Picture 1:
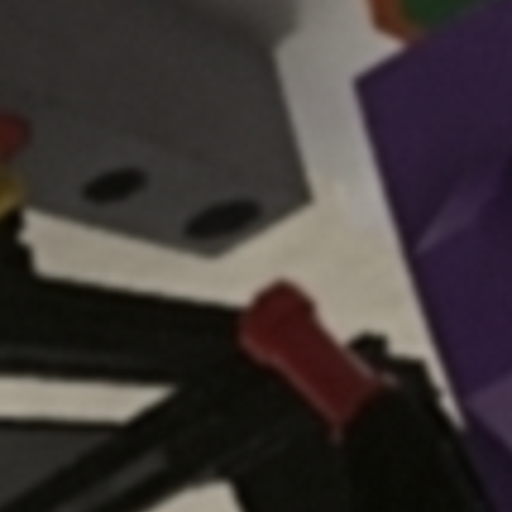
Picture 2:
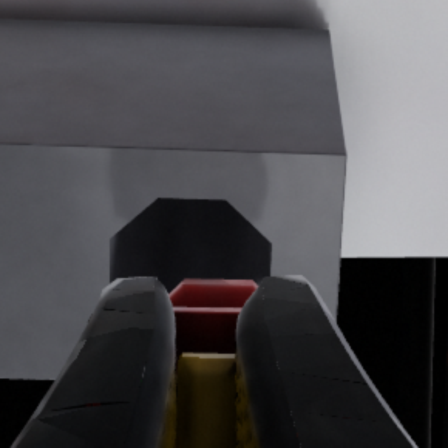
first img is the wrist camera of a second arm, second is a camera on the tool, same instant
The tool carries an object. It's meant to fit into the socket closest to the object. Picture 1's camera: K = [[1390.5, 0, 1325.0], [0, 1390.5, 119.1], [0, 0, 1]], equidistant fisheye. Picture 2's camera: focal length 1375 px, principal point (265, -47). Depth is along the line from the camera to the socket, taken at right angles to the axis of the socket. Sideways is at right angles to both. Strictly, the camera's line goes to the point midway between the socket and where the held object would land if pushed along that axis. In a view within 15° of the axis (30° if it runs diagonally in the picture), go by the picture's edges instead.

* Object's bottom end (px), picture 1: (266, 309)
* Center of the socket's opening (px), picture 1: (223, 220)
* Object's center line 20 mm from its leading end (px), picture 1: (317, 362)
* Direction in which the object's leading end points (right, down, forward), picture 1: [-0.81, -0.58, -0.01]
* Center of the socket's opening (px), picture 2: (190, 270)
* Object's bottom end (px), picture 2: (216, 362)
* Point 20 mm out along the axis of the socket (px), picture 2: (182, 359)
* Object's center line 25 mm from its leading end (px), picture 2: (213, 396)
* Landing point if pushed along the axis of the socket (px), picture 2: (221, 254)
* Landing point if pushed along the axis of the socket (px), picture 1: (239, 218)
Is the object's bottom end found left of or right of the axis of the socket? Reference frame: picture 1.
Right
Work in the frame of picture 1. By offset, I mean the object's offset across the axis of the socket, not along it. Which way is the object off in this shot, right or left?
It's off to the right.
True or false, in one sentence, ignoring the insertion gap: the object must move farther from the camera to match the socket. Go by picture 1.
False, it must not move farther from the camera.
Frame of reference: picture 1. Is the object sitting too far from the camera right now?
Yes
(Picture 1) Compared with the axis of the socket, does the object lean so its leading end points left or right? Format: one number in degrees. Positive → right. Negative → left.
-23.7
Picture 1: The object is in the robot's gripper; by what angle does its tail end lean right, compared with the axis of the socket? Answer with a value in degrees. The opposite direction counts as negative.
23.7
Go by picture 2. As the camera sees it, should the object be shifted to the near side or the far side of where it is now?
the far side
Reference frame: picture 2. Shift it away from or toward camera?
Away
